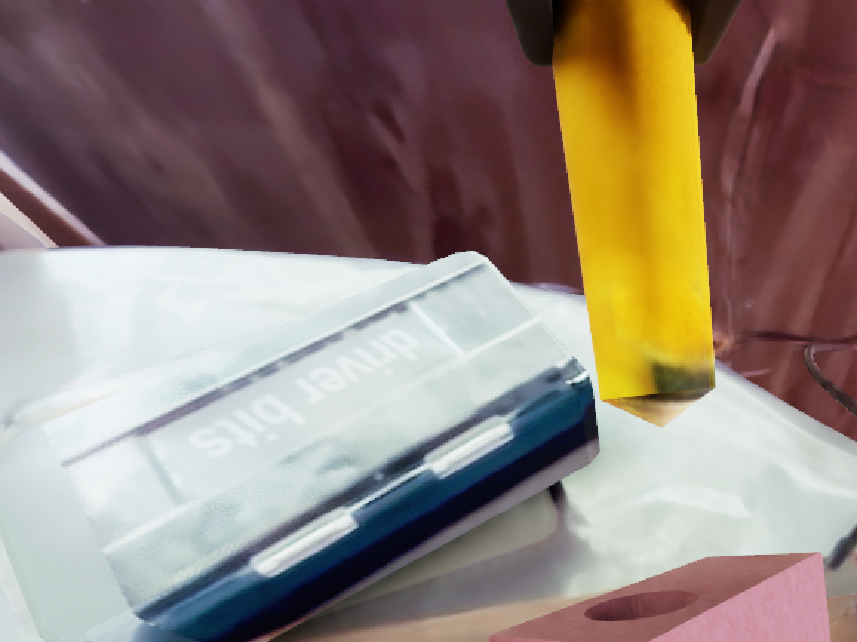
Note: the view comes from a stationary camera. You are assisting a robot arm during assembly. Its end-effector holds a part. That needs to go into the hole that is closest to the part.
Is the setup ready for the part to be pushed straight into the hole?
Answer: Not yet. Swing the part's back end 11.0° away from the viewer, pivoting on its leading end. Move the part 7.2 mm to the left and 1.1 mm toward the viewer. Then push it straight in.
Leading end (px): [661, 427]
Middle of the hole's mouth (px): [641, 604]
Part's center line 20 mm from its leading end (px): [646, 286]
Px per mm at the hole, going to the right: 6.1
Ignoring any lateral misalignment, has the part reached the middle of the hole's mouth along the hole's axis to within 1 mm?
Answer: No
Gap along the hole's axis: 27.6 mm
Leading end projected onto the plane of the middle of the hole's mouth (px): [685, 596]
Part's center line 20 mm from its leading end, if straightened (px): [643, 294]
